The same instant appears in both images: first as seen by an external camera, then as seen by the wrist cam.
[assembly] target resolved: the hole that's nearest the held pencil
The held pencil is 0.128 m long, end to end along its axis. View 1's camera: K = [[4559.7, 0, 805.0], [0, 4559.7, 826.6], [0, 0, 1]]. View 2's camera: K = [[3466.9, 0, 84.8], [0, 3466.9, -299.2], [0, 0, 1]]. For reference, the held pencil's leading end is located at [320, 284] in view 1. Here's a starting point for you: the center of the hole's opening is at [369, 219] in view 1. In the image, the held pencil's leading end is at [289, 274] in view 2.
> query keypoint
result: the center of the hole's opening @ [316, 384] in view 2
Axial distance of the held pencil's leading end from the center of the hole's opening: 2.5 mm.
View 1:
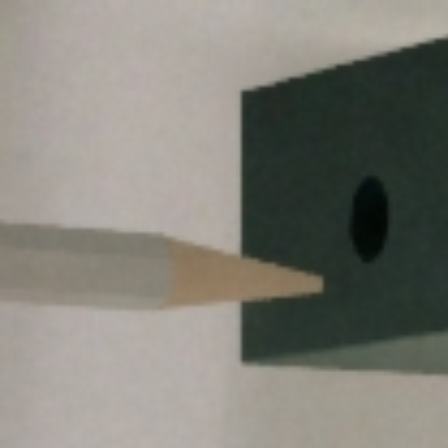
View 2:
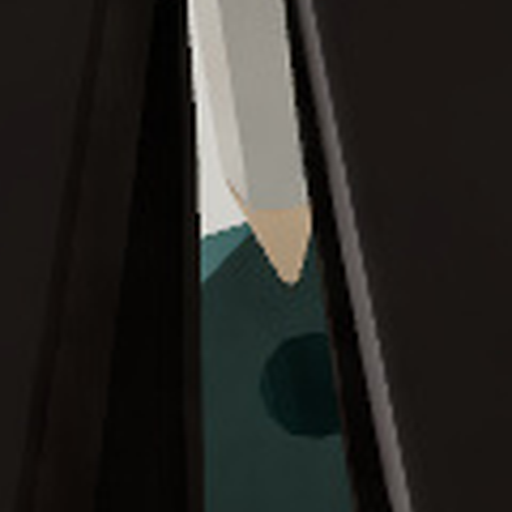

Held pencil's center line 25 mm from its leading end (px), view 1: [26, 263]
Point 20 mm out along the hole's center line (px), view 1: [137, 202]
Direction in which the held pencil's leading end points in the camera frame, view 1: [0.85, 0.00, 0.52]
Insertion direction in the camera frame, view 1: [0.85, -0.01, 0.53]
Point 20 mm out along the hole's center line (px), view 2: [292, 235]
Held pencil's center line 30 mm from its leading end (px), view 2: [255, 27]
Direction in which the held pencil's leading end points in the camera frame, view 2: [0.11, 0.57, 0.81]
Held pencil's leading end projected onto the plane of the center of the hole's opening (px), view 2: [293, 292]
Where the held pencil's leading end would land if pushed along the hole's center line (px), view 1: [349, 286]

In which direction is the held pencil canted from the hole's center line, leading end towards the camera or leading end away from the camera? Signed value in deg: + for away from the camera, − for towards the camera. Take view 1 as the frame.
-1

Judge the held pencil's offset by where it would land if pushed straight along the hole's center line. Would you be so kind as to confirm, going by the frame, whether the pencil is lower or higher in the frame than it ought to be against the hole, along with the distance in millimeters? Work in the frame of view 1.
Lower, 5.5 mm

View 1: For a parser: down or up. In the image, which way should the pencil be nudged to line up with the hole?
up

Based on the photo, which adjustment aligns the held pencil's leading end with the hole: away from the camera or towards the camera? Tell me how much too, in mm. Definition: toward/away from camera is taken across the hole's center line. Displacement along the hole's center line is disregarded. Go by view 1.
Towards, 3.0 mm

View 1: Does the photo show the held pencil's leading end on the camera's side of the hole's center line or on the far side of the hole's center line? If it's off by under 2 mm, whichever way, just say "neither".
Far side

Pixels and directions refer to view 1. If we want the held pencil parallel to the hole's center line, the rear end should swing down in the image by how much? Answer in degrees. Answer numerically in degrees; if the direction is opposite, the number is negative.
0

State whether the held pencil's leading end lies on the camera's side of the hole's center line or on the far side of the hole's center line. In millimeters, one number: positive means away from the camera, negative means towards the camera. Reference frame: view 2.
6.2

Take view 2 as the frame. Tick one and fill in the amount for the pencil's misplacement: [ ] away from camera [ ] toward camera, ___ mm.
Away from camera, 6.2 mm
